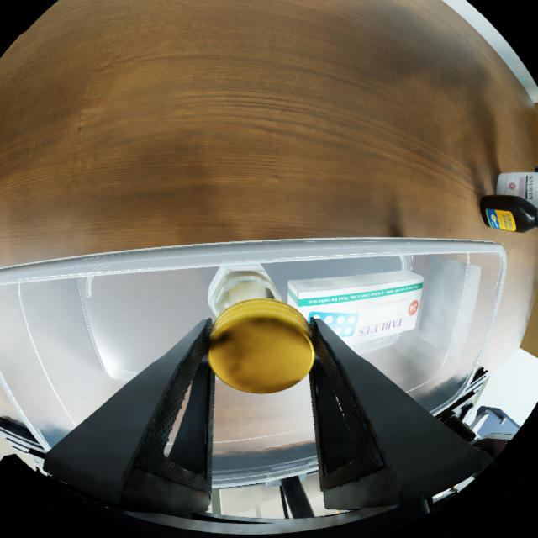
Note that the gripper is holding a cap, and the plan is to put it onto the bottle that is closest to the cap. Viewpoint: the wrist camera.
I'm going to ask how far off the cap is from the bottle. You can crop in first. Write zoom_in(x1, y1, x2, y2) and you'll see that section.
zoom_in(190, 250, 380, 440)
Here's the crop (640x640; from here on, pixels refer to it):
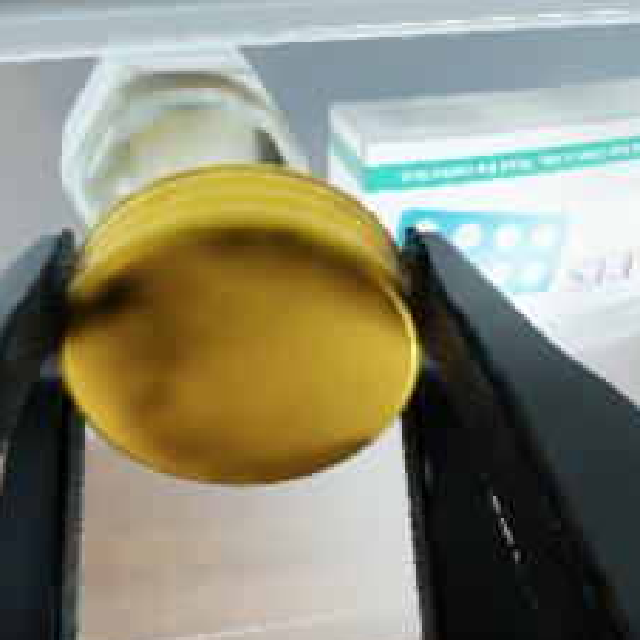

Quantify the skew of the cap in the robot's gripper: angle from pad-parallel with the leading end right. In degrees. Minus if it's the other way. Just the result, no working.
0

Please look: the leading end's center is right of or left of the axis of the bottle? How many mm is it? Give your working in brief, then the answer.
Leading end at x=239, y=311, bottle at x=198, y=207
Gap along the axis ≈ 32.8 mm
Pushed straight on, it lands at x=200, y=206
Its miss has a component of 2.8 px right
Scale that way ≈ 6.36 px/mm
Offset = 2.8 / 6.36 = 0.4 mm
=> Right, 0.4 mm

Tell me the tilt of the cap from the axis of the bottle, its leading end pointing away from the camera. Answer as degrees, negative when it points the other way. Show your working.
Leading end at x=239, y=311
10 mm back along its center line: x=239, y=367
If it were straight, that would be at x=257, y=357
The difference has a component of 5.1 px farther from the camera
At about 7.3 px/mm, that's 5.1 / 7.3 = 0.7 mm
Its rear end leans asin(0.7 / 10) = 4° that way, so its leading end points closer to the camera
=> -4

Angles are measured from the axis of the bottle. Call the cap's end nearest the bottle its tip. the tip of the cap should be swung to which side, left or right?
left

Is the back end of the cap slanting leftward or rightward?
It slants leftward.

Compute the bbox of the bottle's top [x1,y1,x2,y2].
[86, 100, 305, 304]

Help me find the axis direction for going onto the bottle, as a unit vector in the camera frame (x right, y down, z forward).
[-0.22, -0.22, 0.95]

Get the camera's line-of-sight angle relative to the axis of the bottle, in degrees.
24°

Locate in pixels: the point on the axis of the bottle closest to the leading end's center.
x=236, y=313

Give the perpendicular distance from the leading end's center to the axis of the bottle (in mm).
0.4 mm
